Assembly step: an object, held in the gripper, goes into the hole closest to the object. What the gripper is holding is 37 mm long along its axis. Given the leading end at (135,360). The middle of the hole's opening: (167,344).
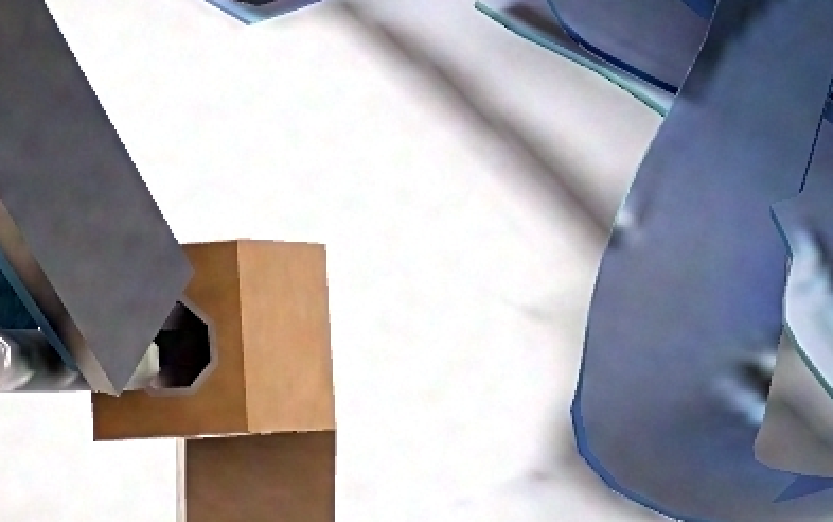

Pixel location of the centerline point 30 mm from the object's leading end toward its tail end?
(12,360)
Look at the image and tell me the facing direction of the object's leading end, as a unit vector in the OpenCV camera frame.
[0.40, -0.01, 0.91]
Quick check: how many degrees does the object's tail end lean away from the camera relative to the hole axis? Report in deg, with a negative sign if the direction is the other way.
1
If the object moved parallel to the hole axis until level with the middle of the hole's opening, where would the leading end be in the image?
(145,360)
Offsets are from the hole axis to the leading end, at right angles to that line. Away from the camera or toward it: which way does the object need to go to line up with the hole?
toward
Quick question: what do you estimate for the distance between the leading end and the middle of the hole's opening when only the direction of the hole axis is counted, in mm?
2.7 mm
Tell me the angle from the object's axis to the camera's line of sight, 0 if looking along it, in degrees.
25 deg
